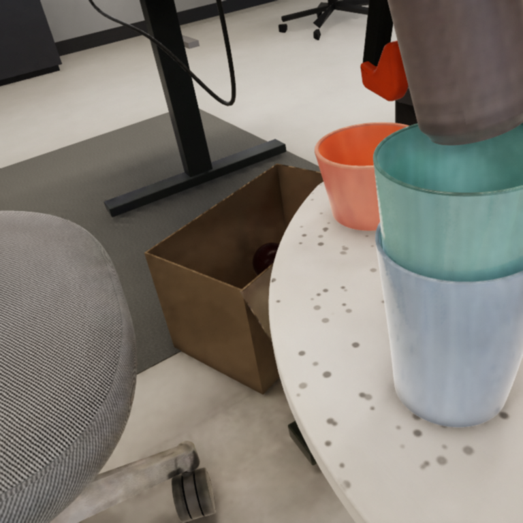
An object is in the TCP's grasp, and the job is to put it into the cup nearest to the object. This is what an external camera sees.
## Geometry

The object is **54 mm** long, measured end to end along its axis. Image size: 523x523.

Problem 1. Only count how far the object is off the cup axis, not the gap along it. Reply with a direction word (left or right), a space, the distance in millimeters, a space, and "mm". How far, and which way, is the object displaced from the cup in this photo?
right 3 mm

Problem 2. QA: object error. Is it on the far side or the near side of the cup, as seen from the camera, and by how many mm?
Near side, 1 mm

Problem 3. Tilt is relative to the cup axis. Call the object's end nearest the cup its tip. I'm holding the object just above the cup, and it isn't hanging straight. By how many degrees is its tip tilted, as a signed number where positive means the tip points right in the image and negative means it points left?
14°

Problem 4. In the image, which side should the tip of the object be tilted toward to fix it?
Left

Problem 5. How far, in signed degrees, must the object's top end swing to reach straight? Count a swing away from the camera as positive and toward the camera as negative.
-2°
